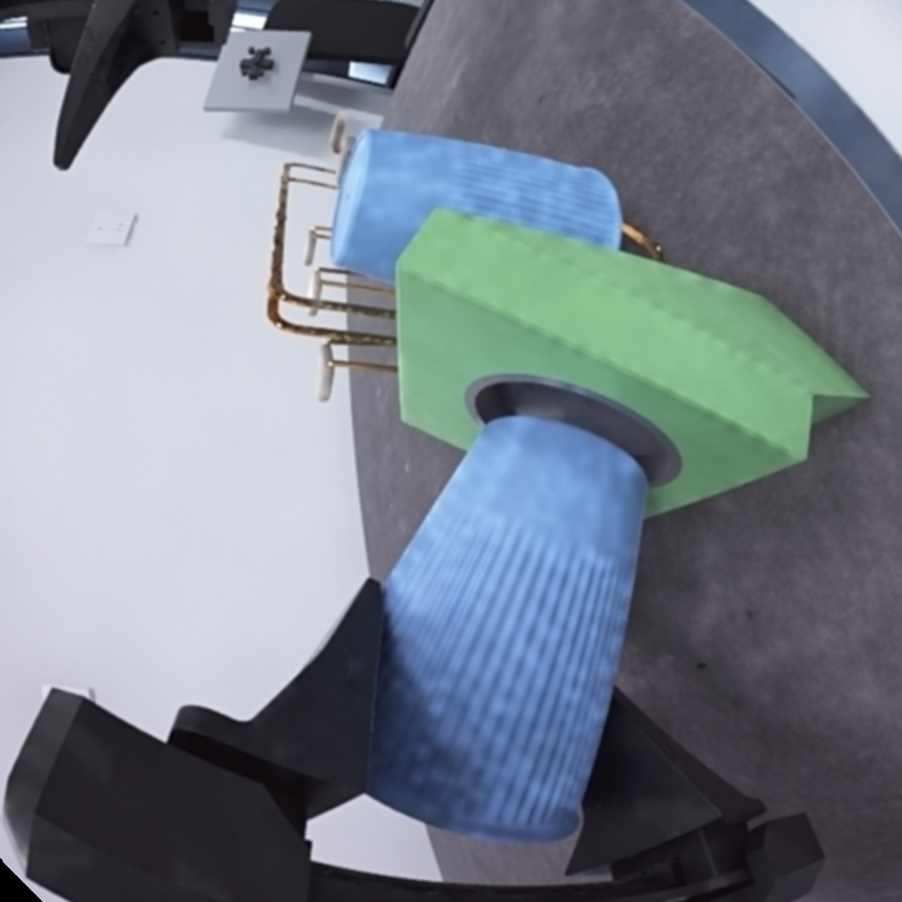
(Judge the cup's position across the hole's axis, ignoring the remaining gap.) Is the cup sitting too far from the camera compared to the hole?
Yes
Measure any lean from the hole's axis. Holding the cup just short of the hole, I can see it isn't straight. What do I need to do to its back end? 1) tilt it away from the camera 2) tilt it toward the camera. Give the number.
1
